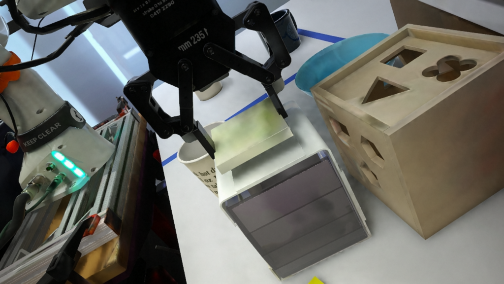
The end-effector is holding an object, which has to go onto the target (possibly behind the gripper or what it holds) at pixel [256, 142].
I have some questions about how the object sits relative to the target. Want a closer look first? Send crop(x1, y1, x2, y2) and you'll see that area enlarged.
crop(160, 20, 340, 200)
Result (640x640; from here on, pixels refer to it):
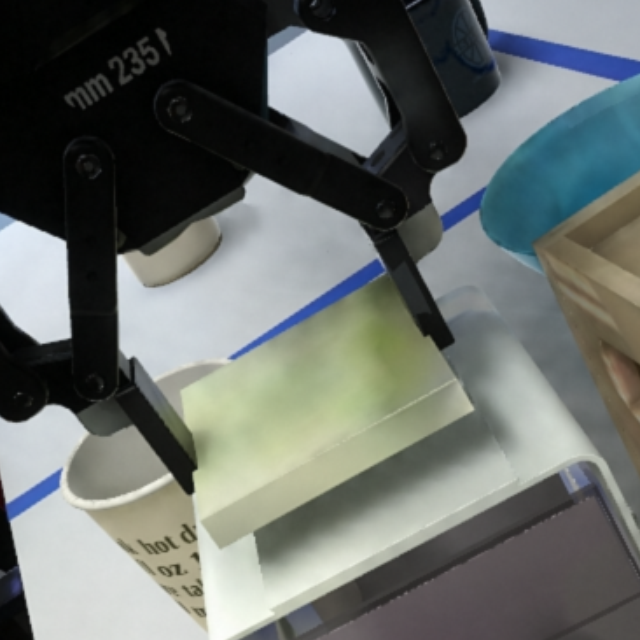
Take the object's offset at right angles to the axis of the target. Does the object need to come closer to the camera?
No.
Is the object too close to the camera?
Yes.
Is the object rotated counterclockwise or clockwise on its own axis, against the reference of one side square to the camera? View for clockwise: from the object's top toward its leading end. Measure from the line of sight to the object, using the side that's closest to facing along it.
clockwise
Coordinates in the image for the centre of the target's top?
x=344, y=434
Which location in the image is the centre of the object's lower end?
x=320, y=413
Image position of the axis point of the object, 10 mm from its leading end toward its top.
x=303, y=386
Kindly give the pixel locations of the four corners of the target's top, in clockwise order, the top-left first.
x=216, y=404, x=413, y=294, x=521, y=477, x=254, y=619
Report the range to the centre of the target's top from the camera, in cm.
35.4 cm
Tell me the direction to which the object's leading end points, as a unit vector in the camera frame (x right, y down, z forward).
[0.48, 0.74, 0.48]
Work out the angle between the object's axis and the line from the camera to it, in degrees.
62°
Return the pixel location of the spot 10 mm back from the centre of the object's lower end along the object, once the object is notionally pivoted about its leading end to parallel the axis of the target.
x=303, y=386
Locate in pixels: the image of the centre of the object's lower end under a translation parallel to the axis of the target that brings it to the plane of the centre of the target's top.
x=345, y=453
